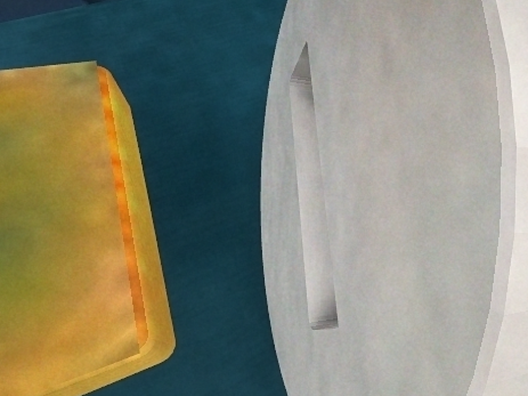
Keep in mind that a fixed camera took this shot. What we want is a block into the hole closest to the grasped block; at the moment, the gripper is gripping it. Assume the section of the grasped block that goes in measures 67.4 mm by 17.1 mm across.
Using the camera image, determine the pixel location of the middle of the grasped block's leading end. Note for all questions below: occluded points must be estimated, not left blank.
[143, 195]

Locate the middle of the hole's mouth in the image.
[308, 177]

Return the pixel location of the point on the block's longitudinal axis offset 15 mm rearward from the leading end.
[60, 215]

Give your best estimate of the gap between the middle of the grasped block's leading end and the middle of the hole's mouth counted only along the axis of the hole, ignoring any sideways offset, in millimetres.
35.1 mm

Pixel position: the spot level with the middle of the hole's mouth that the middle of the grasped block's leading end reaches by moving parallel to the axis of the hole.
[299, 195]

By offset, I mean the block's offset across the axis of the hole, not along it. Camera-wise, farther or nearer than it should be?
Farther

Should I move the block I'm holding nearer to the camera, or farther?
I should move it nearer.

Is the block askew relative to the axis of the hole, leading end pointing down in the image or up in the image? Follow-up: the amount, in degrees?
up, 16°

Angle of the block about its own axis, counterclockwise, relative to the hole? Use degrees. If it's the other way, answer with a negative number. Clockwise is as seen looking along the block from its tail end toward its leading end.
11

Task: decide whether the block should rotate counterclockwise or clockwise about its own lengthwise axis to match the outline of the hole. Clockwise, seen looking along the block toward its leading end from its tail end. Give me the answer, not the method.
clockwise

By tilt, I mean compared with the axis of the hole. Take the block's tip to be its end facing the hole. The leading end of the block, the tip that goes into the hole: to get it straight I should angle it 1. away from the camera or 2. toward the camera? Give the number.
1

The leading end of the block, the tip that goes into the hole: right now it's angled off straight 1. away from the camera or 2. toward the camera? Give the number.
2
